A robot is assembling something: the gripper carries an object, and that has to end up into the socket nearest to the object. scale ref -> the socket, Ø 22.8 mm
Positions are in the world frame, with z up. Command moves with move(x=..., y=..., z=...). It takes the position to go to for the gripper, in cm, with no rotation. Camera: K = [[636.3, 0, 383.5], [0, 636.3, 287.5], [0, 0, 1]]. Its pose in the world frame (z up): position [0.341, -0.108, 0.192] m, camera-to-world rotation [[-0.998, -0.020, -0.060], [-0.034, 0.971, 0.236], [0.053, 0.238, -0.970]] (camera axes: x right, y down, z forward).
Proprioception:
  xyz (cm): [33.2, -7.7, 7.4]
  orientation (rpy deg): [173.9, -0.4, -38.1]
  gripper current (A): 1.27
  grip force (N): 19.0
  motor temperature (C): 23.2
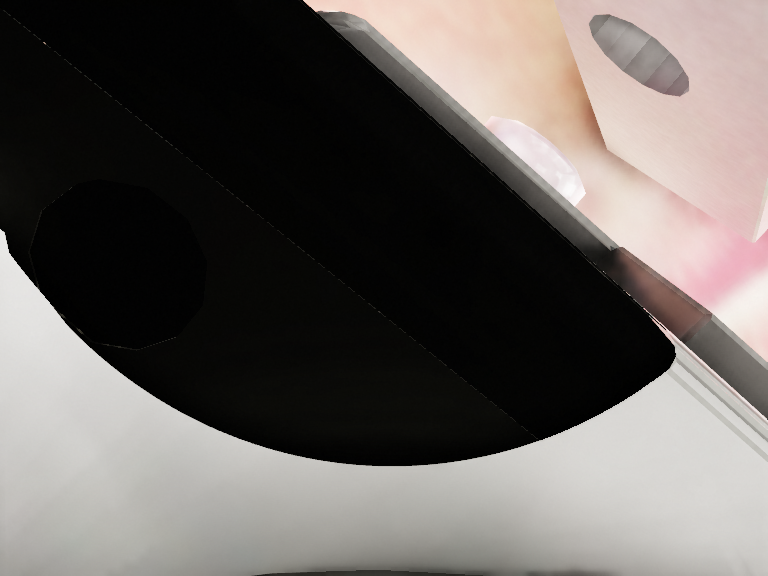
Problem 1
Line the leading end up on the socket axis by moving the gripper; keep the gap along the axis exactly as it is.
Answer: move(x=32.8, y=-7.4, z=6.2)

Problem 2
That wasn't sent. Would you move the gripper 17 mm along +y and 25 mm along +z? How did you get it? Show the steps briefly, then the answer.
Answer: Now at [33.2, -7.7, 7.4]
Move by [0.0, 1.7, 2.5]
x: 33.2 + 0.0 = 33.2
y: -7.7 + 1.7 = -6.0
z: 7.4 + 2.5 = 9.9
=> move(x=33.2, y=-6.0, z=9.9)
